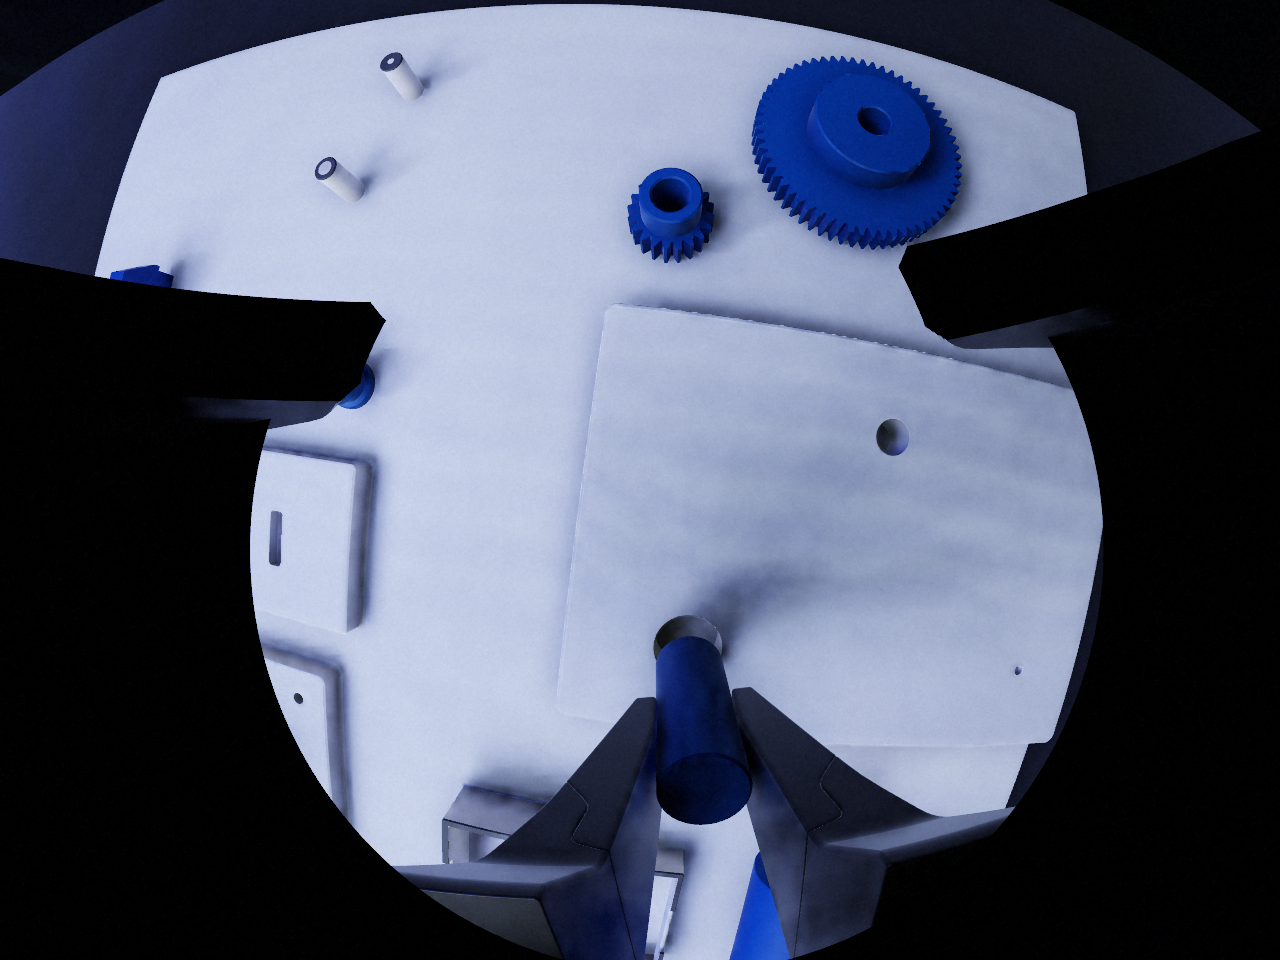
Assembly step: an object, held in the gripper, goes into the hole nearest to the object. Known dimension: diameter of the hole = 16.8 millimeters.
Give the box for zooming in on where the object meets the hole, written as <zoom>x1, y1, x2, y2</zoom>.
<zoom>570, 560, 820, 810</zoom>
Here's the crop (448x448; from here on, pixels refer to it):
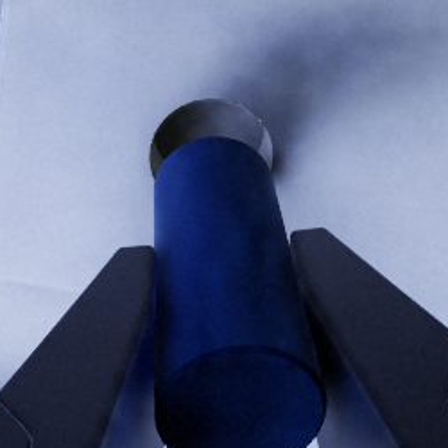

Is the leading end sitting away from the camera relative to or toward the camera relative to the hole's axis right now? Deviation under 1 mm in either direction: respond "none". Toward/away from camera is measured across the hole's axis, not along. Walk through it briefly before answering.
Leading end at (213, 189), hole at (211, 157)
Gap along the axis ≈ 4.4 mm
Pushed straight in, it lands at (212, 178)
Its miss has a component of 21.1 px away from the camera
Scale that way ≈ 6.74 px/mm
Offset = 21.1 / 6.74 = 3.1 mm
=> away

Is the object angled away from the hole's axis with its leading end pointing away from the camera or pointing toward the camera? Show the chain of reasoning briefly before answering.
If it were straight, the object would be seen about 20° from end-on
It's seen about 27° from end-on
Its back end leans 27 - 20 = 7° away from the camera, so its leading end points toward the camera
=> toward

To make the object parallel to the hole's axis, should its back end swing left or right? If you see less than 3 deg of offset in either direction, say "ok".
ok
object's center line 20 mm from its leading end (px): (222, 263)
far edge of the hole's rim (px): (216, 213)
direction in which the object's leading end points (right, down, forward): [0.02, -0.14, 0.99]
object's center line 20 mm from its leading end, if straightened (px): (218, 247)
